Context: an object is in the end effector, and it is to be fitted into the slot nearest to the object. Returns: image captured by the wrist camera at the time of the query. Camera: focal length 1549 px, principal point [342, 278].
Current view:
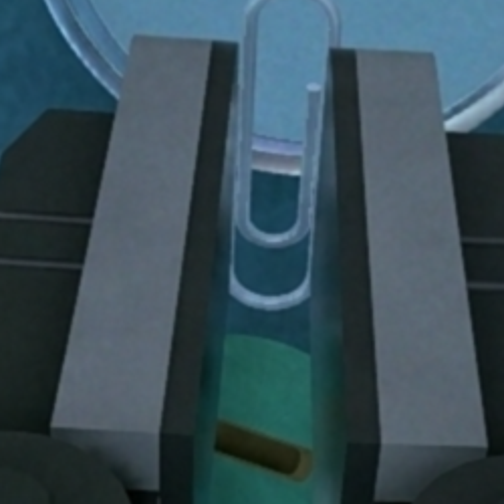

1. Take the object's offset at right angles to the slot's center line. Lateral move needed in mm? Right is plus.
1.1 mm
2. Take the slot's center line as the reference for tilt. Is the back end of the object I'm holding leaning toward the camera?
No.
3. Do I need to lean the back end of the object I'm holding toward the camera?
Yes.
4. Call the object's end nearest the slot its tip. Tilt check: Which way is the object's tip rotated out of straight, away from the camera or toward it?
The tip is rotated 5° toward the camera.
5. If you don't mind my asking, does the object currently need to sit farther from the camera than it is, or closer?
closer
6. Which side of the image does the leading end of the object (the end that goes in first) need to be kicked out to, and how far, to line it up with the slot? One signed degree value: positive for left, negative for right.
9°
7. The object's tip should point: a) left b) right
a
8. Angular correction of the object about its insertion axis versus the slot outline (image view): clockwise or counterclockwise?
clockwise
